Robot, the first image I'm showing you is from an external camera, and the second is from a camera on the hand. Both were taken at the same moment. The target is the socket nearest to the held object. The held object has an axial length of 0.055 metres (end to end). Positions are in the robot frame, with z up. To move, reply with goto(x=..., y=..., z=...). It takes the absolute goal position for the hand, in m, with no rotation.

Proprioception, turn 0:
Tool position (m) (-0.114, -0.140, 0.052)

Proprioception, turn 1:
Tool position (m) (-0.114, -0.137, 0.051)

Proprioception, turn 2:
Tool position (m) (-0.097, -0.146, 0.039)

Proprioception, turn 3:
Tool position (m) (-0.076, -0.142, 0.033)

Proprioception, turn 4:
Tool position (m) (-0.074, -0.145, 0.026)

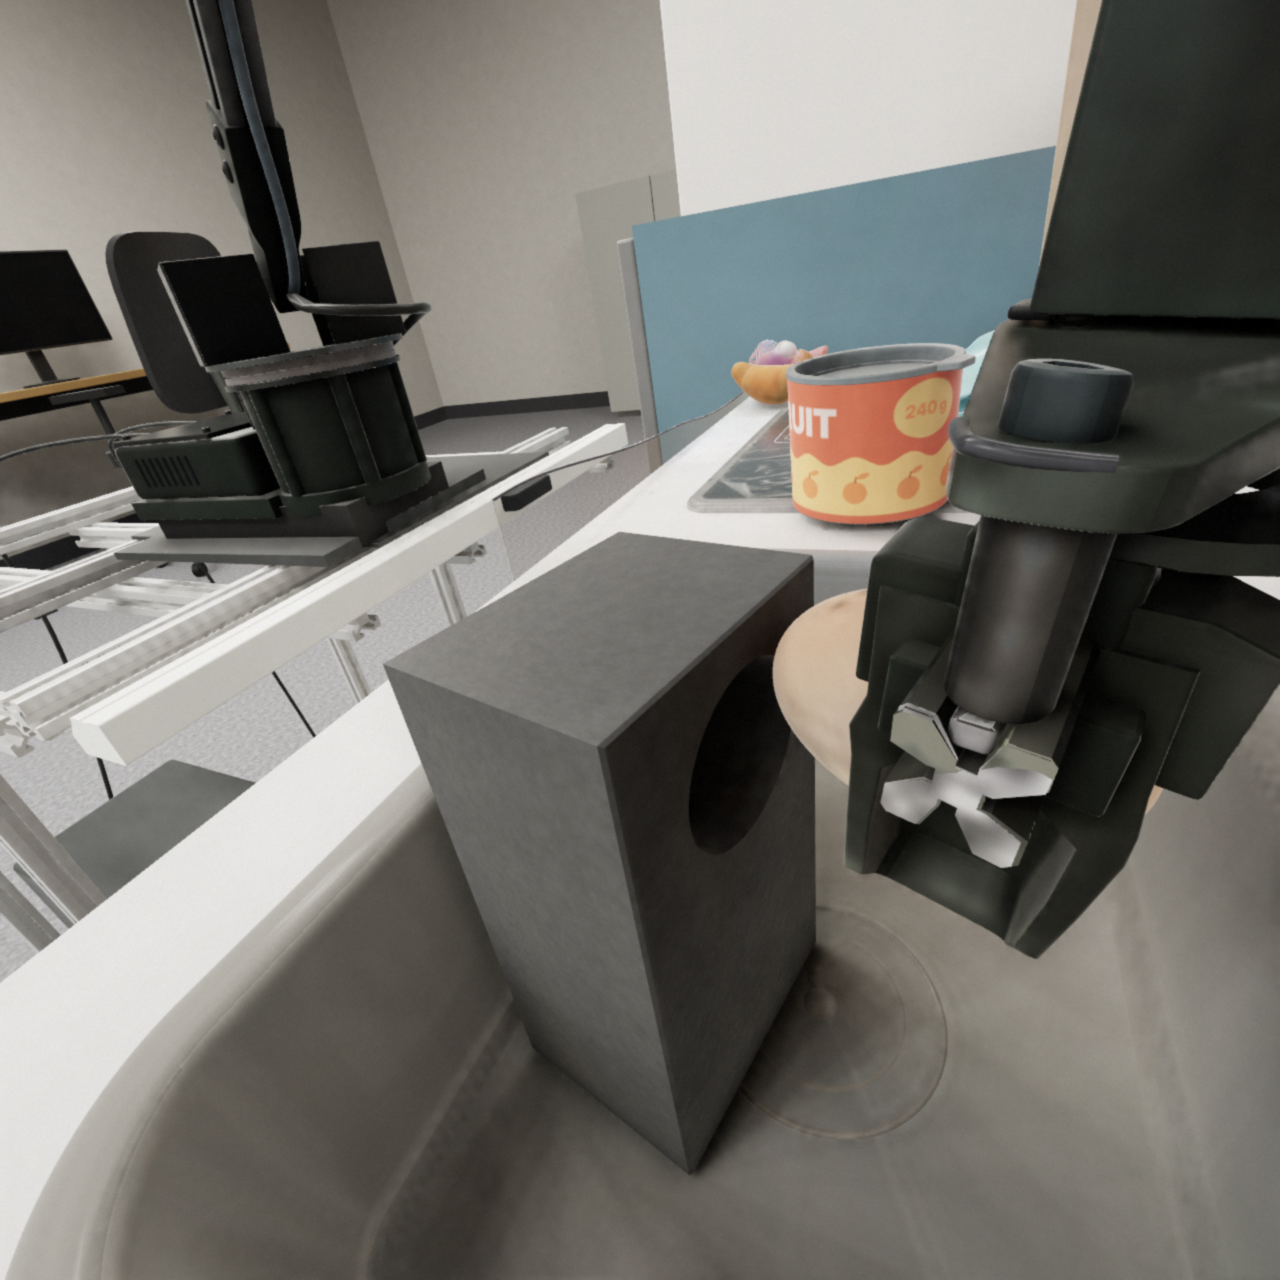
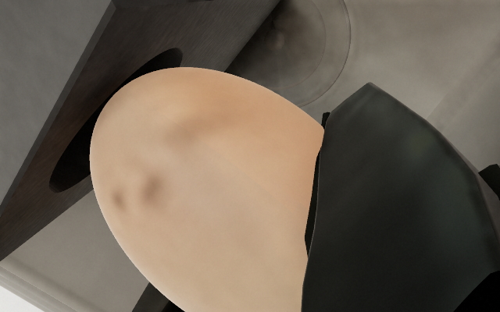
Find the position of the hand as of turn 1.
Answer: (-0.114, -0.137, 0.051)
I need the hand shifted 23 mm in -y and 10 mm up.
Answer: goto(x=-0.074, y=-0.168, z=0.036)
